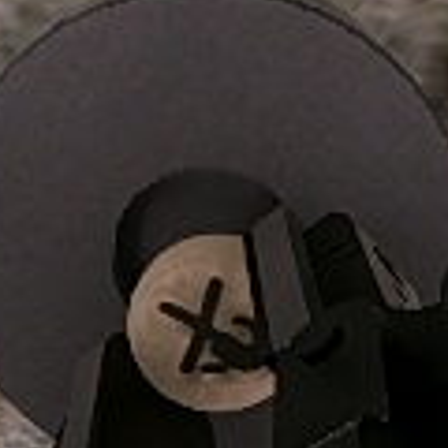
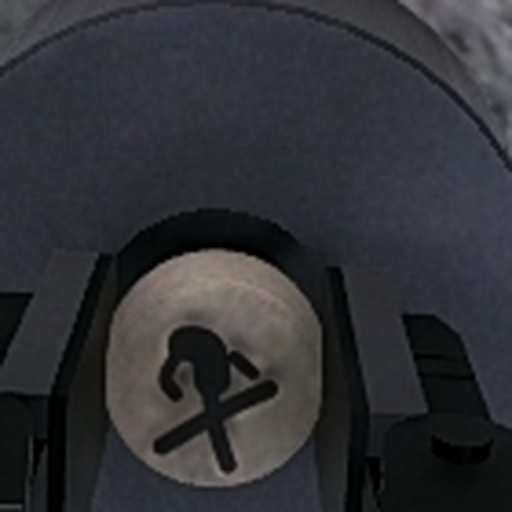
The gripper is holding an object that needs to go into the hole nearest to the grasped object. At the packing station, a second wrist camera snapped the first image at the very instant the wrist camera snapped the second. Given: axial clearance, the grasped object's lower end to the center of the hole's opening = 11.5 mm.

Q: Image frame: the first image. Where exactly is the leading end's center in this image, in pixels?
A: (217, 305)
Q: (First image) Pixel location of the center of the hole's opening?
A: (207, 260)
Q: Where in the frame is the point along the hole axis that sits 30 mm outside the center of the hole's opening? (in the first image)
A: (201, 343)
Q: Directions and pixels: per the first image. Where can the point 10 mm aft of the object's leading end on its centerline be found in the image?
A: (218, 339)
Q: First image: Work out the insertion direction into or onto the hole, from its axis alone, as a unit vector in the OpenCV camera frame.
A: [-0.01, -0.37, 0.93]
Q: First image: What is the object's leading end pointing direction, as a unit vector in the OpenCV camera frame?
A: [-0.05, -0.42, 0.90]
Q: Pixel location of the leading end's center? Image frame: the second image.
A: (216, 345)
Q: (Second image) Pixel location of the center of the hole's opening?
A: (216, 322)
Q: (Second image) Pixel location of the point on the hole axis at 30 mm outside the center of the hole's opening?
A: (201, 463)
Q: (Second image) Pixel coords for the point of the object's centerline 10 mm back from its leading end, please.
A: (213, 385)
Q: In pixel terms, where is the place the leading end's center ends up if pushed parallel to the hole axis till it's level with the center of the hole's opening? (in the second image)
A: (220, 298)
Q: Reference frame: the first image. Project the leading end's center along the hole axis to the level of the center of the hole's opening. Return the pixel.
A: (217, 276)
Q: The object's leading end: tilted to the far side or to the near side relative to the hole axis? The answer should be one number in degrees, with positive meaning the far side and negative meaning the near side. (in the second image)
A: +4
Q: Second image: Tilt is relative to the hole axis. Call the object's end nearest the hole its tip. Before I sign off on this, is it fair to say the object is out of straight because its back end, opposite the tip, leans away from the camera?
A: No
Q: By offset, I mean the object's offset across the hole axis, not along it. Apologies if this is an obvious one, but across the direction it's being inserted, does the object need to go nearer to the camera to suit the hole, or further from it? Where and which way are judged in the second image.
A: further
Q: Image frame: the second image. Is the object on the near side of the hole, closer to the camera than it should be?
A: Yes
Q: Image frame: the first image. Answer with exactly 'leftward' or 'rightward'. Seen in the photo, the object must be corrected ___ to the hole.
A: leftward
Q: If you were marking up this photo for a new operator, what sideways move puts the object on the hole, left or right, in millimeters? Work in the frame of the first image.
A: Left, 2 mm
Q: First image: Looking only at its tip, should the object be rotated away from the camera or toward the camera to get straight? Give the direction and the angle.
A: Away from the camera, 4°
